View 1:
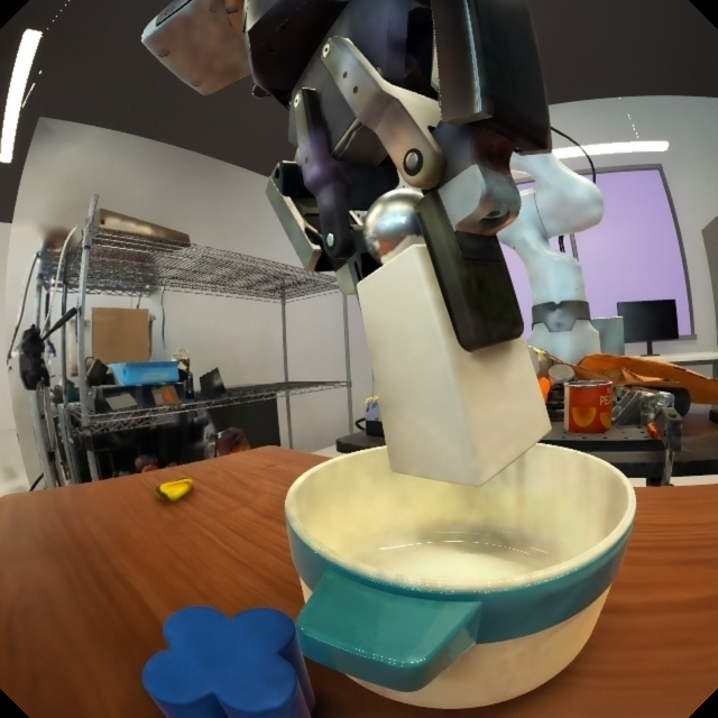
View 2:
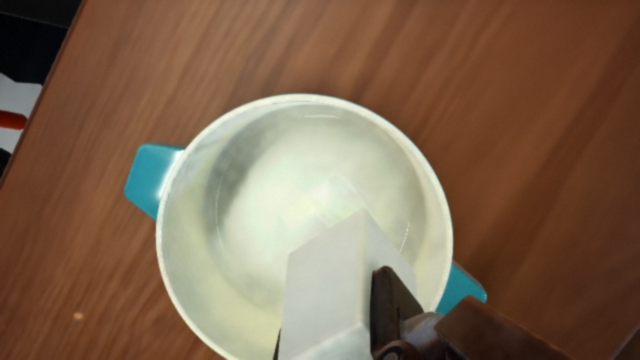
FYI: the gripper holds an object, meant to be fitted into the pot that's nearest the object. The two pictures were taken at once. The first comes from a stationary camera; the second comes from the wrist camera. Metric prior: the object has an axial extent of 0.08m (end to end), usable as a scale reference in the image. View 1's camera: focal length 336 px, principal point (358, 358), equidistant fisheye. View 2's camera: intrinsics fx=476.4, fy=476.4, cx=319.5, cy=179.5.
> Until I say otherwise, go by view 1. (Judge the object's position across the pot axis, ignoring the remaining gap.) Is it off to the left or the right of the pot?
right
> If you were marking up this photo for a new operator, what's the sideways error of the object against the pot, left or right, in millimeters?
Right, 3.6 mm
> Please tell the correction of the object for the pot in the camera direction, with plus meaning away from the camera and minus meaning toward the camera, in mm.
+21.8 mm
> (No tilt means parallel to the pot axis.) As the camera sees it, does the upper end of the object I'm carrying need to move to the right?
Yes
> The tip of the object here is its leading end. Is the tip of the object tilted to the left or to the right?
The tip is tilted to the right.
